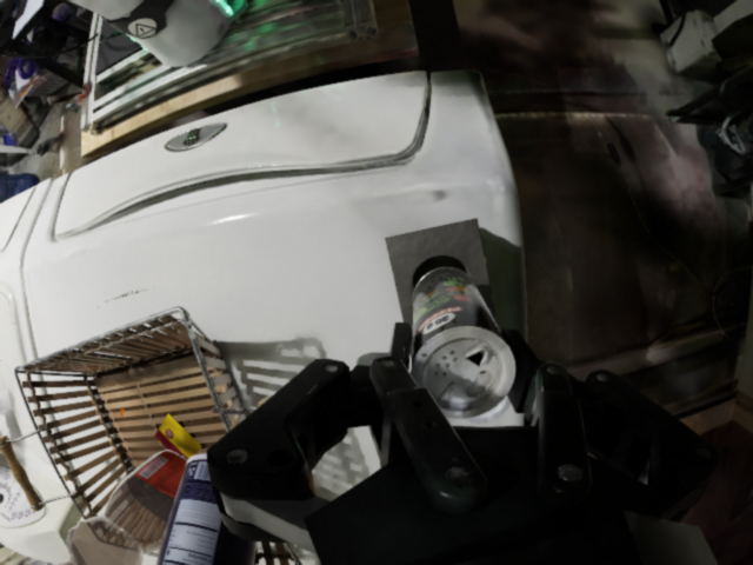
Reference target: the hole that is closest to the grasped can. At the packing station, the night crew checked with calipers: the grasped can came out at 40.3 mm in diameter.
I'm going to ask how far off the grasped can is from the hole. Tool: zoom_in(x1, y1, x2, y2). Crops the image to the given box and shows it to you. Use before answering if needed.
zoom_in(350, 230, 550, 430)
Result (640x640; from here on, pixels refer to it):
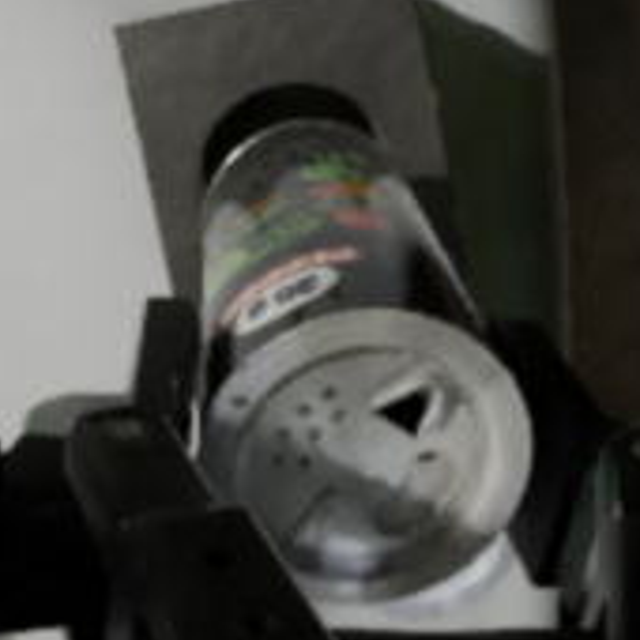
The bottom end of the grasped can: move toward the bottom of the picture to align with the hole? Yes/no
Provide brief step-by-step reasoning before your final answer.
Leading end at (308, 223), hole at (297, 184)
Gap along the axis ≈ 30.9 mm
Pushed straight in, it lands at (301, 198)
Its miss has a component of 14.6 px toward the bottom of the picture
Scale that way ≈ 4.63 px/mm
Offset = 14.6 / 4.63 = 3.2 mm
Answer: no
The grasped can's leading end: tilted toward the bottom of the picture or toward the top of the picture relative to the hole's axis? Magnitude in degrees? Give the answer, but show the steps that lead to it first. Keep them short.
Leading end at (308, 223)
50 mm back along its center line: (334, 328)
If it were straight, that would be at (324, 280)
The difference has a component of 48.7 px toward the bottom of the picture
At about 6.57 px/mm, that's 48.7 / 6.57 = 7.4 mm
Its tail end leans asin(7.4 / 50) = 9° that way, so its leading end points toward the top of the picture
Answer: up, 9°
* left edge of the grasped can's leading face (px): (202, 222)
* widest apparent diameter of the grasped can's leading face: 213 px
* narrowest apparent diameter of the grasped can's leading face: 201 px
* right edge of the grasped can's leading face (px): (413, 223)
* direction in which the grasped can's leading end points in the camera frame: [0.10, -0.27, 0.96]
